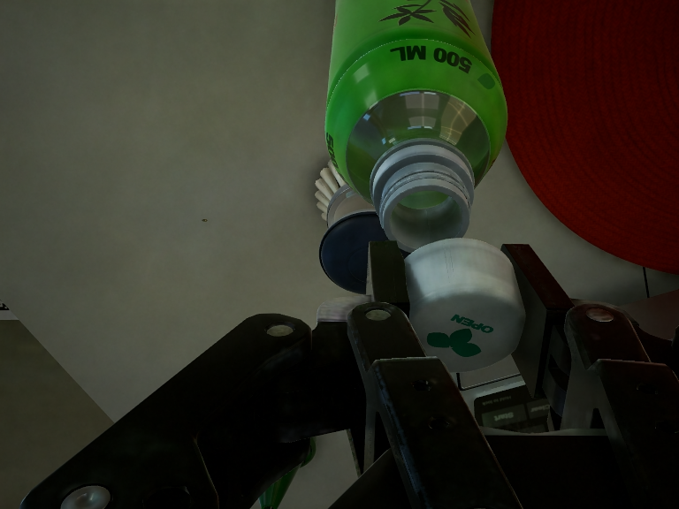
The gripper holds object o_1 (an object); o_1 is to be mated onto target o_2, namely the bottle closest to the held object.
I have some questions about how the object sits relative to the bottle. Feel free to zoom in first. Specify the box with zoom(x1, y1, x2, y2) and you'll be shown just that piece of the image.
zoom(220, 10, 580, 370)
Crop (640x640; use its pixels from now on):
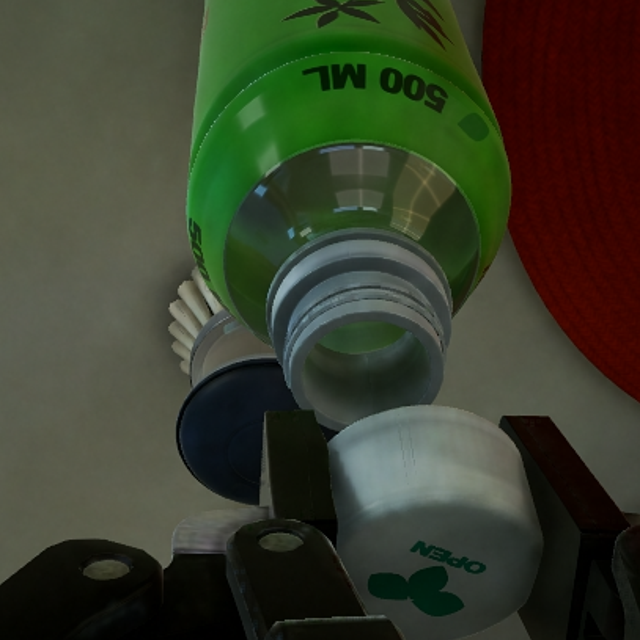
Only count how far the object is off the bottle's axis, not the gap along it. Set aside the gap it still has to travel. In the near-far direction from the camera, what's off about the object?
It's too near the camera.
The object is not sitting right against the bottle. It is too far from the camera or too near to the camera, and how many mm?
Too near to the camera, by 6.6 mm.
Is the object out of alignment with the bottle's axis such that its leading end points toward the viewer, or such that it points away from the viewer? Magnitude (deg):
toward, 4.8°
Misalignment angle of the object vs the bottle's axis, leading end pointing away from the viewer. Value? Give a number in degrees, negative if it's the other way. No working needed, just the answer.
-4.8
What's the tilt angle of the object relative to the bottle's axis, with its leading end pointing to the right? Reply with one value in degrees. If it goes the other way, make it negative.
-1.3
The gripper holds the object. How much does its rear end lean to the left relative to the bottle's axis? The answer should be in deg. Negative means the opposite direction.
-1.3
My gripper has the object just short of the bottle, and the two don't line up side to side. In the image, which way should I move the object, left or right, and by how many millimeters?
Left, 4.6 mm
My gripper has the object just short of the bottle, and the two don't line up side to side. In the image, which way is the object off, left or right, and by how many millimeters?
Right, 4.6 mm
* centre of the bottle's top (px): (366, 375)
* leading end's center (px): (412, 482)
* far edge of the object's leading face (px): (420, 552)
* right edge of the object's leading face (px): (522, 466)
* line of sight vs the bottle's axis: 35.9°
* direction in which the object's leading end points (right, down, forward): [-0.01, -0.68, 0.73]
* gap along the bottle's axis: 35.2 mm
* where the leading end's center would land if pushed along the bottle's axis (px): (390, 338)
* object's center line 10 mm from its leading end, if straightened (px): (419, 531)
